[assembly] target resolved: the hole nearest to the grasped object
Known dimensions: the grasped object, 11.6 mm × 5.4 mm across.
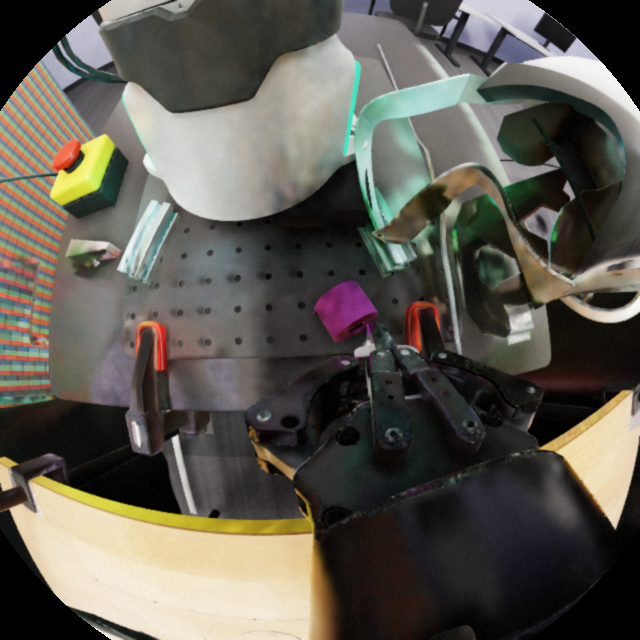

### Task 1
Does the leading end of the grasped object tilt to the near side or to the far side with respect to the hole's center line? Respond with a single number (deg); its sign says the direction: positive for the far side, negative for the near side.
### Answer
0
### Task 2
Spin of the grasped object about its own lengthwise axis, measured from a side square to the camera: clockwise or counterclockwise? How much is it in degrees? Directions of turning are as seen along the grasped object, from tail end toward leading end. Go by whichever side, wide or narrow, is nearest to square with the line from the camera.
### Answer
Can't tell exactly from this view: somewhere between 41° clockwise and 13° clockwise. A closer look or another angle would help.
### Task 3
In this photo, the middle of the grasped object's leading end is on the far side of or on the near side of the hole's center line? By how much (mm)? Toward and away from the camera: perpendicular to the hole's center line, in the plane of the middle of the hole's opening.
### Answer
Hard to tell from this view: probably between 3 mm to the near side and 10 mm to the far side. A closer look or another angle would help.
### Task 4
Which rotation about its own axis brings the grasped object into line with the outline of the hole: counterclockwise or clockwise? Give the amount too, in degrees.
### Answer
Can't tell exactly from this view: probably between 11° clockwise and 17° counterclockwise. A closer look or another angle would help.
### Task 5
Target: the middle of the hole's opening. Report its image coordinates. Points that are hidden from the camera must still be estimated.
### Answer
(356, 327)
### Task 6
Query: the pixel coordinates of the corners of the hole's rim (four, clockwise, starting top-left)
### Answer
(349, 330), (365, 321), (363, 324), (348, 333)
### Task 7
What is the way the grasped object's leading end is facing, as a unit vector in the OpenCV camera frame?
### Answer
[-0.49, -0.81, 0.32]
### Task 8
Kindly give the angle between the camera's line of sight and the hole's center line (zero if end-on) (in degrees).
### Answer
77°
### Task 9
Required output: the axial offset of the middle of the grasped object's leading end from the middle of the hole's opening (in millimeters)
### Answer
11 mm
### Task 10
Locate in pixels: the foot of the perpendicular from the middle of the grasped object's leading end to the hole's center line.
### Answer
(365, 340)
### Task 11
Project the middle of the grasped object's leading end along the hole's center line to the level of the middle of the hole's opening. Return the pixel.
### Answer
(357, 328)
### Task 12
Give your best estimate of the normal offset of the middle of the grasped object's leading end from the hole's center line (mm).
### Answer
3 mm
